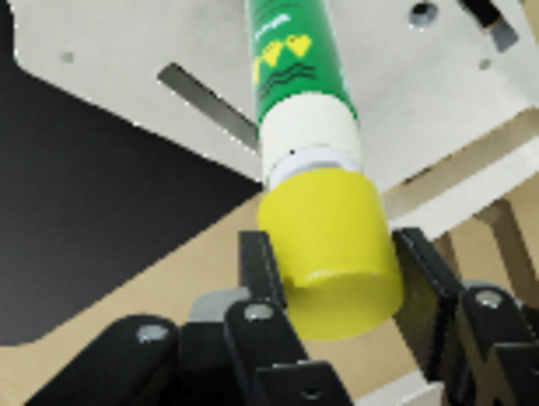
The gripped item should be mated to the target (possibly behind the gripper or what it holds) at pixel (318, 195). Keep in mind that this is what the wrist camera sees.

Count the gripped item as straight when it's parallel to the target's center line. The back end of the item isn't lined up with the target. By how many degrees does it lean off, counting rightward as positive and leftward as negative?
+3°

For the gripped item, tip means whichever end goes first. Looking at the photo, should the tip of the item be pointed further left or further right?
It should be pointed further right.

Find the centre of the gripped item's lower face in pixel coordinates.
[319, 210]

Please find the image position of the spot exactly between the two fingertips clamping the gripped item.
[326, 262]

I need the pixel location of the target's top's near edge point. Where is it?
[312, 161]

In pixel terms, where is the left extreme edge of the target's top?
[270, 203]

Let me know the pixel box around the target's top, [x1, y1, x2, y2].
[270, 161, 364, 226]

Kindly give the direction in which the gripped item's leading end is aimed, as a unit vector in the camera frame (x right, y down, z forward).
[-0.04, -0.68, 0.73]

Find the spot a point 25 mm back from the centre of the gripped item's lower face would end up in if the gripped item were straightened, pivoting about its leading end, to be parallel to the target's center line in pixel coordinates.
[330, 291]

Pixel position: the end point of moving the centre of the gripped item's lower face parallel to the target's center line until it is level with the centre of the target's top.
[316, 189]
